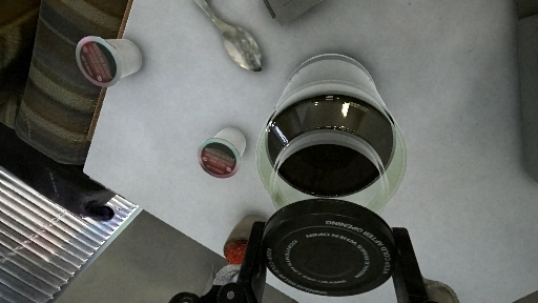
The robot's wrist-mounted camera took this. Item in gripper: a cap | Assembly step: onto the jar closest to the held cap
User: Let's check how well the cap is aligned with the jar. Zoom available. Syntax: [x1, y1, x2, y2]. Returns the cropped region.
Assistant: [120, 3, 420, 303]
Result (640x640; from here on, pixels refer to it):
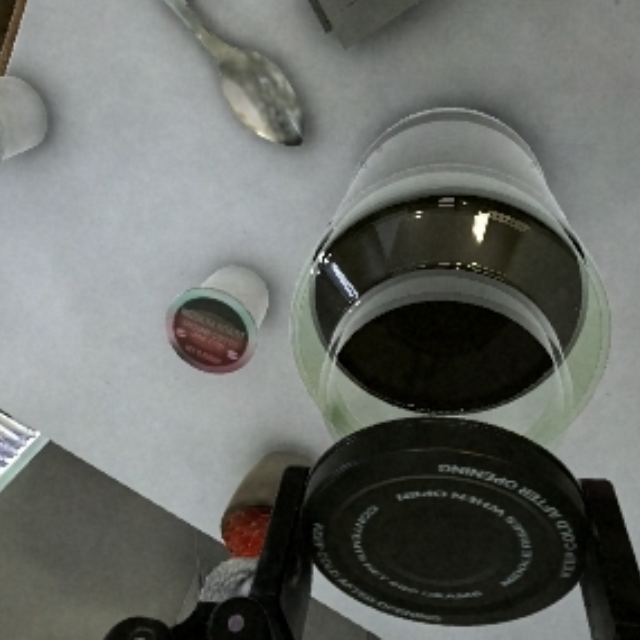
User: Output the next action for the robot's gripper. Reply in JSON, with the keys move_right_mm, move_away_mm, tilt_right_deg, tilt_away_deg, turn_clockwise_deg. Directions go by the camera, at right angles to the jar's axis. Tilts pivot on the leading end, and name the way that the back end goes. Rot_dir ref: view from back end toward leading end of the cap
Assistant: {"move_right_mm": -0.1, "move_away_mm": -25.3, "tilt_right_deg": -1, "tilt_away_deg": -8, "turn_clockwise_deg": 0}
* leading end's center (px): [439, 515]
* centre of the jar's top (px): [440, 405]
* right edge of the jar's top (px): [574, 411]
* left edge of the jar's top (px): [317, 399]
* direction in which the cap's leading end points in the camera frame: [0.16, -0.57, 0.81]
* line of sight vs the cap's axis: 52.8 degrees
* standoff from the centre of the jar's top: 10.3 mm
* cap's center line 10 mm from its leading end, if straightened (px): [438, 547]
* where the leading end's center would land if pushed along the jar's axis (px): [439, 486]
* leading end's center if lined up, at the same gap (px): [440, 431]
